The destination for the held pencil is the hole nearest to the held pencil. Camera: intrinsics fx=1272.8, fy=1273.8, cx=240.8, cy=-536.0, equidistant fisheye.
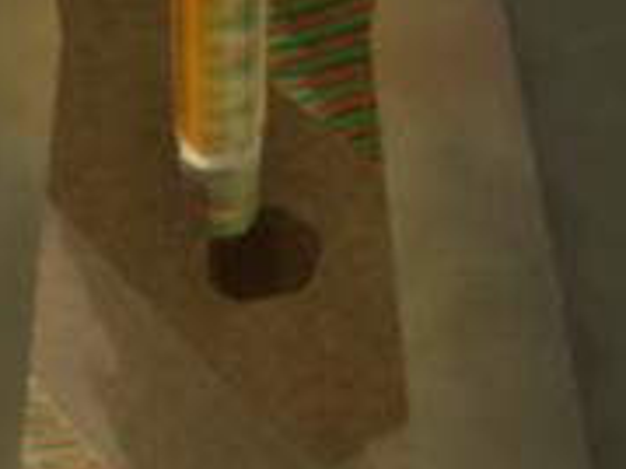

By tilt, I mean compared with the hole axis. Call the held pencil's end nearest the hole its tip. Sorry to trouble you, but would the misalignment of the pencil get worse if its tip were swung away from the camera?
Yes
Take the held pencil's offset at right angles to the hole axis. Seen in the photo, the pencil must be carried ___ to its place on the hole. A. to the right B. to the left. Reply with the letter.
A
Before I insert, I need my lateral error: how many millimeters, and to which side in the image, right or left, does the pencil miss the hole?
3 mm, left
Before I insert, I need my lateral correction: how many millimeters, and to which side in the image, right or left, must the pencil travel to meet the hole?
3 mm, right
